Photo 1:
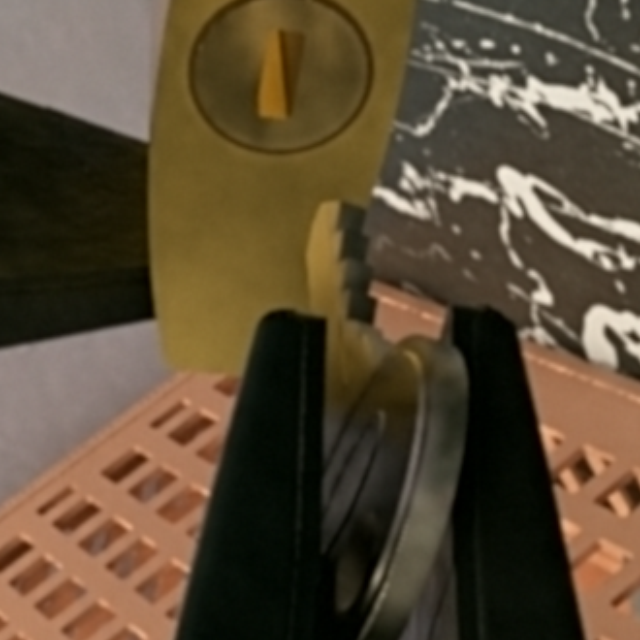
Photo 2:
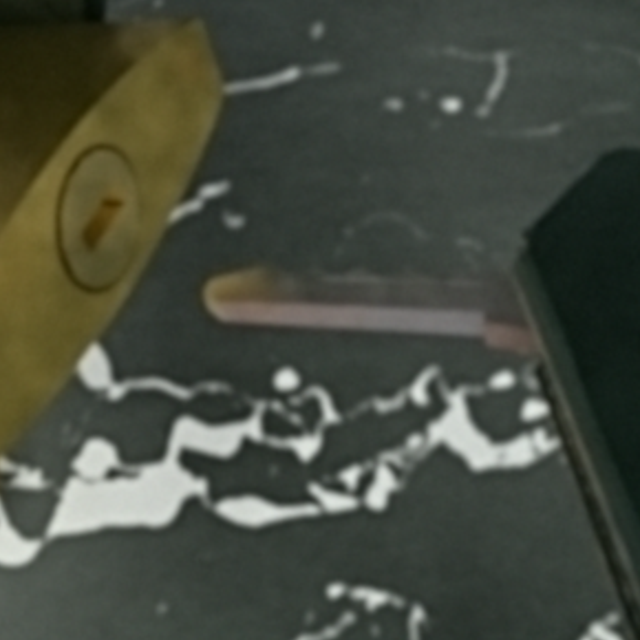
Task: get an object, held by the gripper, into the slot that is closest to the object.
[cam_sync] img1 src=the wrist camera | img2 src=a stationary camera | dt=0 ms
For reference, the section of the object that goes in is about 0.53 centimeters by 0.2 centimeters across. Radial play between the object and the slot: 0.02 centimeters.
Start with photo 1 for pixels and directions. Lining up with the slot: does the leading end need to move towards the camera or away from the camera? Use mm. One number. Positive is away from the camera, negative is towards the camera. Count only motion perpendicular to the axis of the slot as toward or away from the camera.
-4.9
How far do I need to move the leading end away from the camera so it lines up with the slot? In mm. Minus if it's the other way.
-4.9
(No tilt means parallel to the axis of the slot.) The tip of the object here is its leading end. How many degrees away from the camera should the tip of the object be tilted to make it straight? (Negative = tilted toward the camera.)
-3°
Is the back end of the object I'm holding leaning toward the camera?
Yes.
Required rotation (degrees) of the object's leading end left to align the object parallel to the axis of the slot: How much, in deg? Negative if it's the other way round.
0
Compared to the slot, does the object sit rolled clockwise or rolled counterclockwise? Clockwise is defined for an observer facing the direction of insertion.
Clockwise
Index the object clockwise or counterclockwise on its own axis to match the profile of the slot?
Counterclockwise
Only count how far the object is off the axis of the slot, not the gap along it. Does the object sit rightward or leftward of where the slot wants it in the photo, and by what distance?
Rightward, 2.0 mm
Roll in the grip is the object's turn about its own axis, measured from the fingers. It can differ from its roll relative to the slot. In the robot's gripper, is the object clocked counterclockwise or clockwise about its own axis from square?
Clockwise
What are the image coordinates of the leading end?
[329, 218]
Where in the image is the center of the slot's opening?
[281, 74]
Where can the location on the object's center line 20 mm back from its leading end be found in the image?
[349, 390]
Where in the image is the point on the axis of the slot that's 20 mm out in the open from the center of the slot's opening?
[297, 232]
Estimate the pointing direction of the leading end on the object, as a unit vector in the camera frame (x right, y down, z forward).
[0.00, -0.46, 0.89]
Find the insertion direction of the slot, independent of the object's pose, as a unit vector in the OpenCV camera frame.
[-0.01, -0.50, 0.86]
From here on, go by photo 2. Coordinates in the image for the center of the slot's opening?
[102, 218]
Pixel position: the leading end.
[208, 295]
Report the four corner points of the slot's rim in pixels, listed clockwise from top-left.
[115, 181], [124, 203], [90, 256], [79, 233]
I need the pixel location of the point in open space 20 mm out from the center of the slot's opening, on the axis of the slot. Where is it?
[337, 231]
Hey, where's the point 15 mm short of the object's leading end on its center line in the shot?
[406, 303]
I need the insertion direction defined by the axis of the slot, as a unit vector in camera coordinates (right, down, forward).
[-0.87, 0.02, 0.50]
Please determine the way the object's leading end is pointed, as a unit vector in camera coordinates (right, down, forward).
[-0.88, 0.06, 0.47]
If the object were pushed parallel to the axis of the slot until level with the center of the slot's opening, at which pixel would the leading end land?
[92, 284]
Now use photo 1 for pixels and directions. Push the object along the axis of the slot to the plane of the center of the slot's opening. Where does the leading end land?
[319, 138]
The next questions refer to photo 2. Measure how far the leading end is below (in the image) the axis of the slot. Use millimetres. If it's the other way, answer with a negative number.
5.2
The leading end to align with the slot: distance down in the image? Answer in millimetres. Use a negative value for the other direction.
-5.2
